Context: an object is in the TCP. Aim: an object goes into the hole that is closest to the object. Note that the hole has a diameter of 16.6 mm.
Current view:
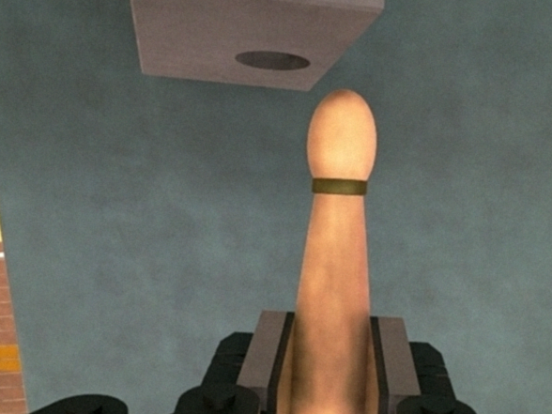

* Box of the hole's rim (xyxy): [234, 50, 310, 70]
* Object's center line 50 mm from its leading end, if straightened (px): [329, 342]
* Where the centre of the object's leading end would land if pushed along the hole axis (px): [347, 48]

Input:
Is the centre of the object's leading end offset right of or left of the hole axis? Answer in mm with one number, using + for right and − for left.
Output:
15.4

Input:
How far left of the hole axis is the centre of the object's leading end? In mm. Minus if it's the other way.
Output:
-15.4
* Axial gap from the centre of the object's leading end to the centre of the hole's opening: 8.4 mm

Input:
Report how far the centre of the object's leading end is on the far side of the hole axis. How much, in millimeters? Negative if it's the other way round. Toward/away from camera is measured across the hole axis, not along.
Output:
-14.7

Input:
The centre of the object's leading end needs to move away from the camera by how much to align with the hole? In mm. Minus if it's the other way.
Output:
14.7

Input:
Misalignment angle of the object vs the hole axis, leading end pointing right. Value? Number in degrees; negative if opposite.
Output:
0
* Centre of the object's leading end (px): [344, 90]
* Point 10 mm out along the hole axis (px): [269, 106]

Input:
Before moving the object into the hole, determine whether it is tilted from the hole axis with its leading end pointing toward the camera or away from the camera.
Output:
Toward

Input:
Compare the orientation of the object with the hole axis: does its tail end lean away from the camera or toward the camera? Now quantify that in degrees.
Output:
Away, 4°
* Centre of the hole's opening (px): [272, 61]
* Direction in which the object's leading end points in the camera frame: [0.06, -1.00, -0.01]
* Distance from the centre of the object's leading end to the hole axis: 21.3 mm
